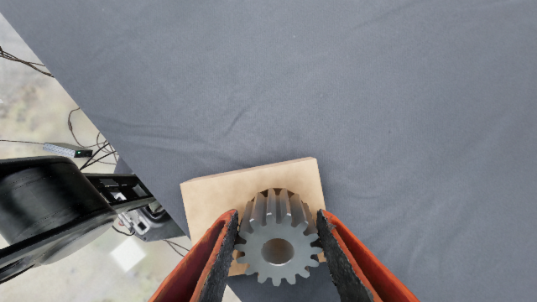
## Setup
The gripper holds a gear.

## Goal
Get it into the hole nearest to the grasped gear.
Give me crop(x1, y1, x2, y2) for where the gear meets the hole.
crop(220, 110, 370, 260)
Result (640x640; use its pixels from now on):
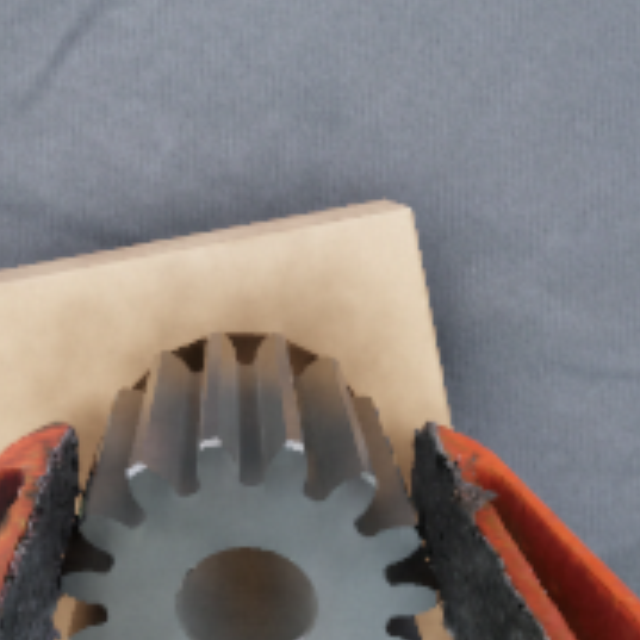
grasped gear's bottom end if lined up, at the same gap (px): [242, 497]
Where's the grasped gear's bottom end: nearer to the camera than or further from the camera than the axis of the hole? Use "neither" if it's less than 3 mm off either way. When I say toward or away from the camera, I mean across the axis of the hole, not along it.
nearer
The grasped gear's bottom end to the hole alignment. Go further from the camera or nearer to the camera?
further
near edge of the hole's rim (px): [238, 331]
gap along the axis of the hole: 10.1 mm
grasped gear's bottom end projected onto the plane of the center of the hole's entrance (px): [241, 432]
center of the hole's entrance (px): [241, 466]
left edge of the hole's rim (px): [106, 466]
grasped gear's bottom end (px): [242, 460]
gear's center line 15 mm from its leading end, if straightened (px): [243, 514]
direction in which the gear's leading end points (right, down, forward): [0.03, -0.24, 0.97]
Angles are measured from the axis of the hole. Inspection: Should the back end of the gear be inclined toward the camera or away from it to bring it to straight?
The back end should be inclined 12° toward the camera.
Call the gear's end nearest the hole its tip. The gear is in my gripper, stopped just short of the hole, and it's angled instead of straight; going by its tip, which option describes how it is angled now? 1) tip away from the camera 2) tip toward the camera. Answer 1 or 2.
2
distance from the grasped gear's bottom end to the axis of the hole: 5.6 mm
